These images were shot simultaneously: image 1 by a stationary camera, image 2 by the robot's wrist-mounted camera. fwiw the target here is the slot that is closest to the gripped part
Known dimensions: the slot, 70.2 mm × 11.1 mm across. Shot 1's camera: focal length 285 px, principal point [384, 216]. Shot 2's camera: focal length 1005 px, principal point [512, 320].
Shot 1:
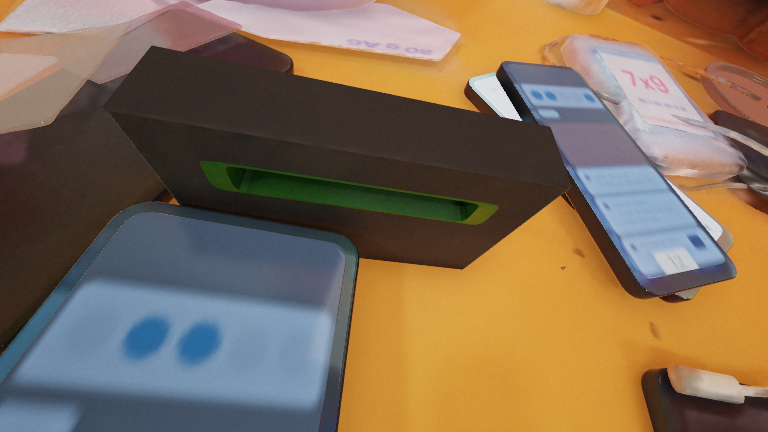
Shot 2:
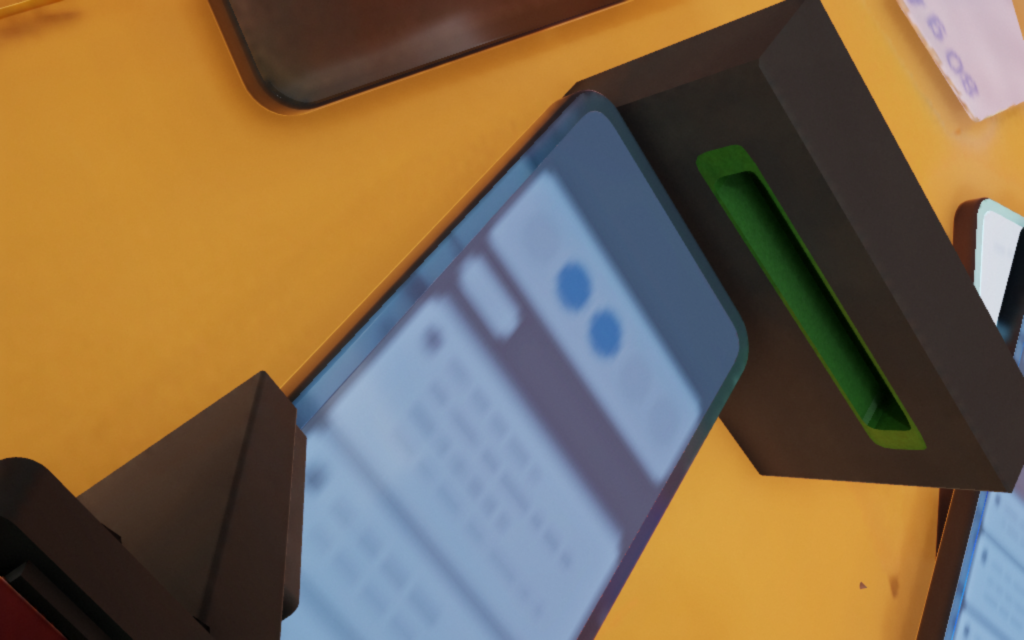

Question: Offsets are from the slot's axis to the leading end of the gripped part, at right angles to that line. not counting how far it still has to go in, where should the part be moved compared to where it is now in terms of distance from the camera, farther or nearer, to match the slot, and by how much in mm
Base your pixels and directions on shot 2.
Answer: farther, 3.9 mm

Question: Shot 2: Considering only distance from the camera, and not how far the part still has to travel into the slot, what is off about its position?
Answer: It is too close to the camera

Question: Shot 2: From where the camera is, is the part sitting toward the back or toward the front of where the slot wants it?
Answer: front

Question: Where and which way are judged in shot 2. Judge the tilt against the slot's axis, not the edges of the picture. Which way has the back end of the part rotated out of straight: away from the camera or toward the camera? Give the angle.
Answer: Toward the camera, 7.3°

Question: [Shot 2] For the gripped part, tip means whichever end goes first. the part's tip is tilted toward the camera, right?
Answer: no

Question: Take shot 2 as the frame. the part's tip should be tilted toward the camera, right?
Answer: yes

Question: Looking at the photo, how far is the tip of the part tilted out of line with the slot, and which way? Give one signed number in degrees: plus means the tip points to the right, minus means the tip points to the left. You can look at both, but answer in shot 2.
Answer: -1.9°

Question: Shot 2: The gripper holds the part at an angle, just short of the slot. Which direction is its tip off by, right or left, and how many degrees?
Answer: Left, 1.9 degrees

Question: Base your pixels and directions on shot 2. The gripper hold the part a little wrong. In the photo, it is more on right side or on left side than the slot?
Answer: Left side
